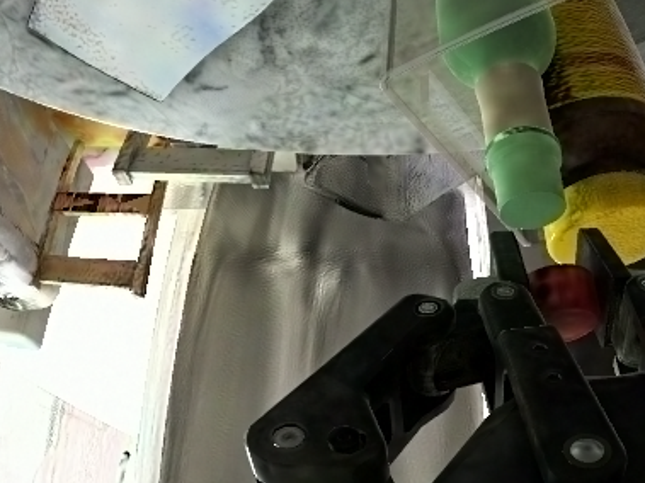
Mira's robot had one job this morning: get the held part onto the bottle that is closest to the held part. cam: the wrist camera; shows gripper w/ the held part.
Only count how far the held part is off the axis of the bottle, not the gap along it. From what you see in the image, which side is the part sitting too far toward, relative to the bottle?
The right
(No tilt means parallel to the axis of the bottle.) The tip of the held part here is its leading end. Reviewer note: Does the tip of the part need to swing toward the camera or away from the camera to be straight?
The tip needs to swing 5° toward the camera.
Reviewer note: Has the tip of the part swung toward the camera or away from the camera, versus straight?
The tip has swung 5° away from the camera.
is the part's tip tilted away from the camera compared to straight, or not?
yes
